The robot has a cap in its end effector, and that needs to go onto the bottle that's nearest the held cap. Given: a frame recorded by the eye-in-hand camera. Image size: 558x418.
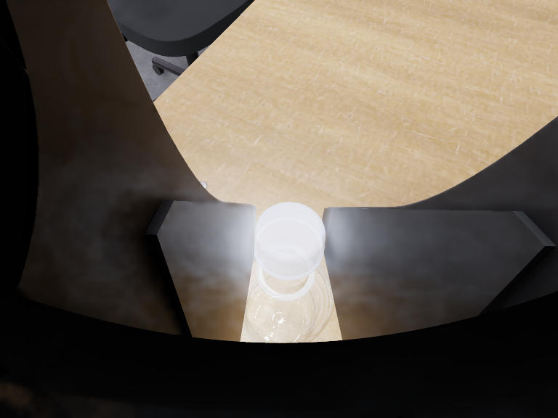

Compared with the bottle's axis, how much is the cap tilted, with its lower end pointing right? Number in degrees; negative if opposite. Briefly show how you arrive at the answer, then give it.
Lower end at (288, 246)
10 mm back along its center line: (290, 234)
If it were straight, that would be at (289, 236)
The difference has a component of 0.1 px right
At about 2.71 px/mm, that's 0.1 / 2.71 = 0.0 mm
Its rear end leans asin(0.0 / 10) = 0° that way
Answer: 0
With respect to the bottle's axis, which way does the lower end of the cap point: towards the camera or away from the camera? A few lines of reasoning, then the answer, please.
Lower end at (288, 246)
10 mm back along its center line: (290, 234)
If it were straight, that would be at (289, 236)
The difference has a component of 2.8 px away from the camera
At about 2.49 px/mm, that's 2.8 / 2.49 = 1.1 mm
Its rear end leans asin(1.1 / 10) = 6° that way, so its lower end points towards the camera
Answer: Towards
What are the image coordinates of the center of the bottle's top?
(285, 270)
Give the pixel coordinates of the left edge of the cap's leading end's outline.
(253, 241)
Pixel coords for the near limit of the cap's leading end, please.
(283, 279)
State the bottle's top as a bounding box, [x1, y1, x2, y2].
[256, 242, 315, 300]
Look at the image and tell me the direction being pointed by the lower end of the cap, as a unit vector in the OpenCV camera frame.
[-0.04, 0.56, 0.83]
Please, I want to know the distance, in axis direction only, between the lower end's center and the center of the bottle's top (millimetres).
34.0
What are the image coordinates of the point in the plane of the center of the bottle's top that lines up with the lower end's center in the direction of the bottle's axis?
(284, 271)
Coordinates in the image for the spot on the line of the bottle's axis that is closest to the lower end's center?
(289, 245)
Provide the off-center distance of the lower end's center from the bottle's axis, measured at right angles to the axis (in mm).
0.7
